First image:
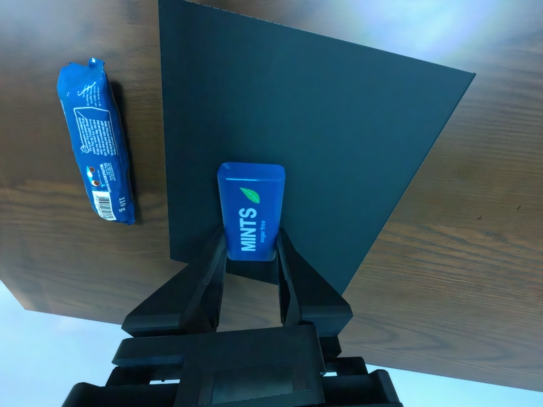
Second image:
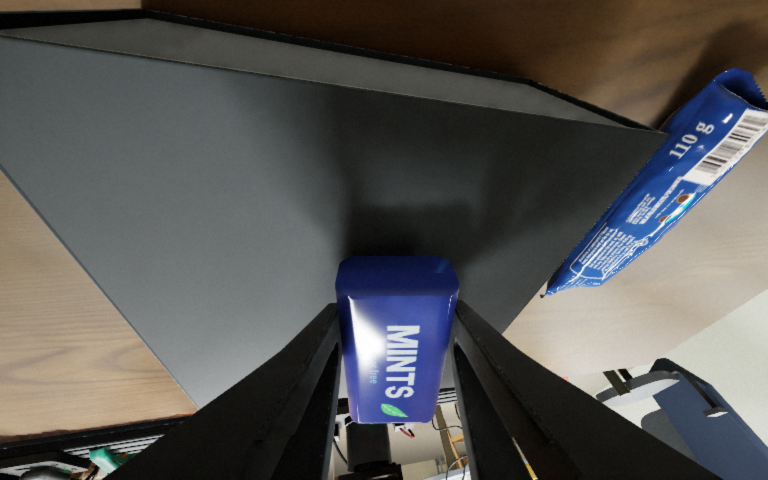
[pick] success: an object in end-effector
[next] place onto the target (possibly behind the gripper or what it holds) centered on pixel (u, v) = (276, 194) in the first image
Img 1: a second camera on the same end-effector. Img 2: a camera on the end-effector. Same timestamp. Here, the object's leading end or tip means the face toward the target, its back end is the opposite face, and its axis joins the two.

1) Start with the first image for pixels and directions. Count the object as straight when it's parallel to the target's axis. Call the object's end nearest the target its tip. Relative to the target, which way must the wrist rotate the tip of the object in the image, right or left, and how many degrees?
Right, 9.7 degrees
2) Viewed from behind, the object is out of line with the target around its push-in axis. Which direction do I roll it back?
Clockwise
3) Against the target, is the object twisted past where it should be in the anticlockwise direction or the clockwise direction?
anticlockwise
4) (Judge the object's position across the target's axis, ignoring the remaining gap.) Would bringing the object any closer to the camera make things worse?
No
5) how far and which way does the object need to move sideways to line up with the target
14 mm right
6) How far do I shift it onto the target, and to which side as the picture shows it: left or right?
14 mm to the right
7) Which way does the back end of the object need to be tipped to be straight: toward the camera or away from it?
The back end needs to be tipped toward the camera.
